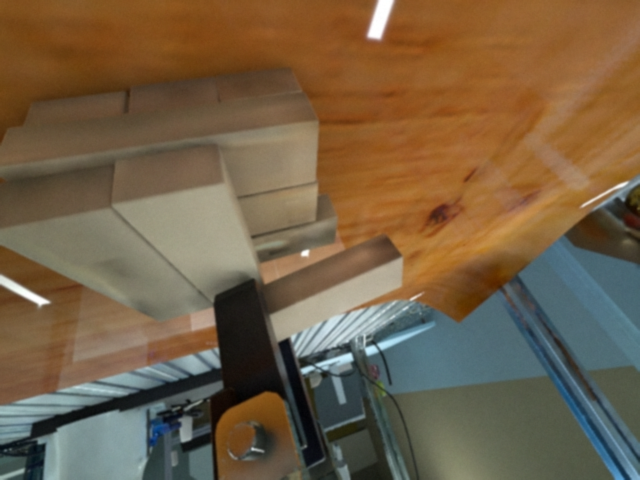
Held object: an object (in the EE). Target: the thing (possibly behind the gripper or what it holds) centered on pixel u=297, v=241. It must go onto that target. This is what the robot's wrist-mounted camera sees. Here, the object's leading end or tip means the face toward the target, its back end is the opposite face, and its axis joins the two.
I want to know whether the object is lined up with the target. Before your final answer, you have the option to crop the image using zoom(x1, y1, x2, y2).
zoom(160, 160, 440, 440)
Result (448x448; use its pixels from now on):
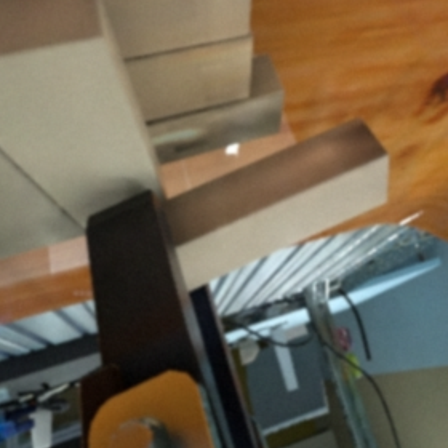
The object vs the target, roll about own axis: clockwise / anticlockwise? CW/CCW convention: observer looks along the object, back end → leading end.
anticlockwise
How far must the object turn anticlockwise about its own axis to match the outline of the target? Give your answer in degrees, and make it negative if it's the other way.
-9
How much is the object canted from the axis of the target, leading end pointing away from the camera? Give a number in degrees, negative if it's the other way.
14
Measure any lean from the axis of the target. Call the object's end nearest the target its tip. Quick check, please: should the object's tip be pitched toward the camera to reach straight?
Yes
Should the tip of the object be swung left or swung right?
It should be swung right.
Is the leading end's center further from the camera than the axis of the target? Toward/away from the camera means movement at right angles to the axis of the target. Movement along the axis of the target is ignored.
yes
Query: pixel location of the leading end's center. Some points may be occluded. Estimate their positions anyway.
(241, 194)
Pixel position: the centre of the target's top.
(220, 130)
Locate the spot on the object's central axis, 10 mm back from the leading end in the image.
(253, 223)
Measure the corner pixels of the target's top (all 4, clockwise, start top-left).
(143, 127), (286, 90), (281, 133), (161, 166)
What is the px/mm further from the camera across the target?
1.7
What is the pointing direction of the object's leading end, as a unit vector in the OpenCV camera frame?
[-0.34, -0.67, 0.66]
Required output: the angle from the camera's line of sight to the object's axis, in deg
56
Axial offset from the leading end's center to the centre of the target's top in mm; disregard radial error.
19 mm
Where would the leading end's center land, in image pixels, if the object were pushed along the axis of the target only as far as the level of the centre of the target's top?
(223, 136)
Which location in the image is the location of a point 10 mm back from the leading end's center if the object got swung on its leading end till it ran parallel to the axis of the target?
(252, 227)
